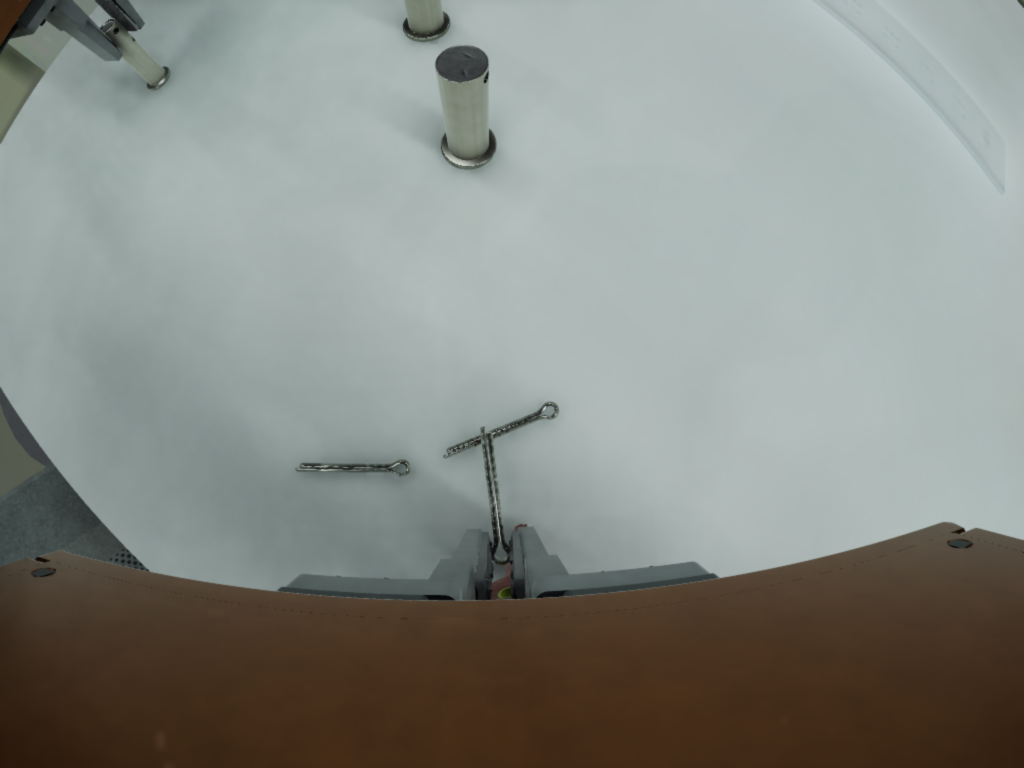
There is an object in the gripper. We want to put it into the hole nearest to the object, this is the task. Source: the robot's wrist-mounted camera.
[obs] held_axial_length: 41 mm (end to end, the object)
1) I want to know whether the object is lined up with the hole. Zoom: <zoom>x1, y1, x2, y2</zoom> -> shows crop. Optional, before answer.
<zoom>390, 470, 570, 650</zoom>
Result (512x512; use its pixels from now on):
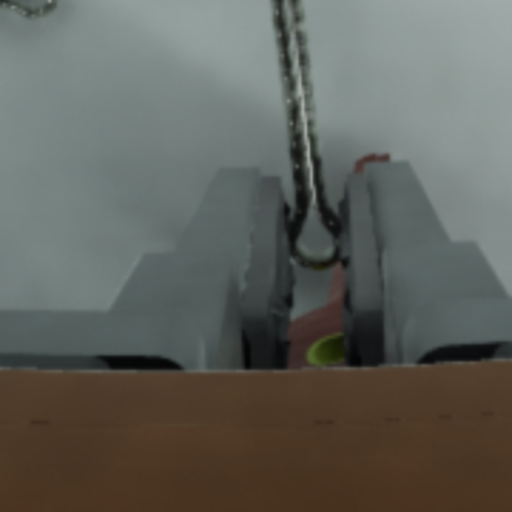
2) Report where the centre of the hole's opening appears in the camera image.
[358, 343]
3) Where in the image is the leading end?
[320, 269]
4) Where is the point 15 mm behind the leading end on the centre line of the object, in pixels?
[302, 130]
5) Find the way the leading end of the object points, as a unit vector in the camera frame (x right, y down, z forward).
[0.11, 0.99, -0.02]
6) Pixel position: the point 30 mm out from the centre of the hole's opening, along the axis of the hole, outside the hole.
[276, 81]
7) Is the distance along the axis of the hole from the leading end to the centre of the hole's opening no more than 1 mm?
no
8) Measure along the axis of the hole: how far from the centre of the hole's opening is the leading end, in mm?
10.1 mm
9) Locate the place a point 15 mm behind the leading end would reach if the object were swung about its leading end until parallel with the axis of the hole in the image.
[278, 134]
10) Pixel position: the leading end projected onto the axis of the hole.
[331, 258]
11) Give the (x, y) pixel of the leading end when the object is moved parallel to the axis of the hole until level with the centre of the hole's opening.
[347, 354]
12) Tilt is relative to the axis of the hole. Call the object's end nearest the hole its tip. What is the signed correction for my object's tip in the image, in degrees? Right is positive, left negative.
9°
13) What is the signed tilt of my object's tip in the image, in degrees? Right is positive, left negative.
-9°
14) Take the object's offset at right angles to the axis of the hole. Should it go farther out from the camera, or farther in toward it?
Farther out from the camera, 2.0 mm.
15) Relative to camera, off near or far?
Near
